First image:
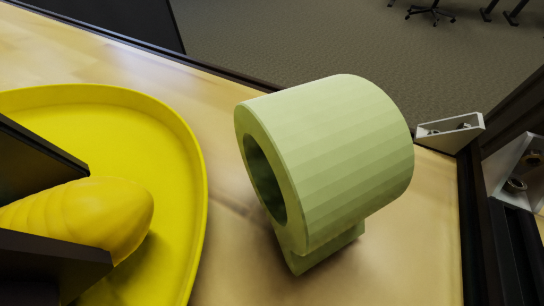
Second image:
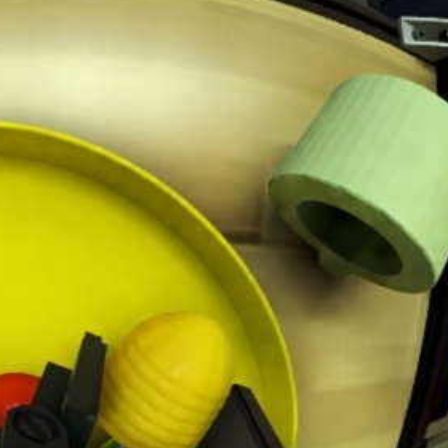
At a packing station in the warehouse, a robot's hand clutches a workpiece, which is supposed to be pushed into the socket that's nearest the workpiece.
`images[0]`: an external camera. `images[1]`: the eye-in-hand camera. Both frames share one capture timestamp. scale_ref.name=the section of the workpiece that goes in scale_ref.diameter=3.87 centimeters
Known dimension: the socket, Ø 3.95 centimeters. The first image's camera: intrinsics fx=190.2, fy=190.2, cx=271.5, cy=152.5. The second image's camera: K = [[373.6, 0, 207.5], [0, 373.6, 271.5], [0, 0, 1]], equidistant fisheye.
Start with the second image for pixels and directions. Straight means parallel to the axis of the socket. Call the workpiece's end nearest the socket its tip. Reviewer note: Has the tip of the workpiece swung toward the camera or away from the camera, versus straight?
The tip has swung 9° toward the camera.
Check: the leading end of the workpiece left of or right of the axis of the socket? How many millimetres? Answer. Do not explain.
Left, 21 mm
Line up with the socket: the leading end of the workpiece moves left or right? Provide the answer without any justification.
Right
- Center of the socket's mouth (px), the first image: (262, 179)
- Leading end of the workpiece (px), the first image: (149, 194)
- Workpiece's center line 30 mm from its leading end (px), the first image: (74, 234)
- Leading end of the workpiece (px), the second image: (213, 318)
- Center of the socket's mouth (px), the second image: (348, 240)
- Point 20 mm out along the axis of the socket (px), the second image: (315, 292)
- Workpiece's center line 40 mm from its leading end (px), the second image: (142, 412)
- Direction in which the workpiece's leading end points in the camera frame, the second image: [0.58, -0.81, -0.11]
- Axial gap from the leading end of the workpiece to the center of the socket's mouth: 44 mm
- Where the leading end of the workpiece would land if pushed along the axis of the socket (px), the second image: (293, 201)
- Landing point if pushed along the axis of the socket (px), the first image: (245, 157)
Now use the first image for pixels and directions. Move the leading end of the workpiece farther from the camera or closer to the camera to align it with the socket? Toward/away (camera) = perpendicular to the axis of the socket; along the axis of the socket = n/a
Closer
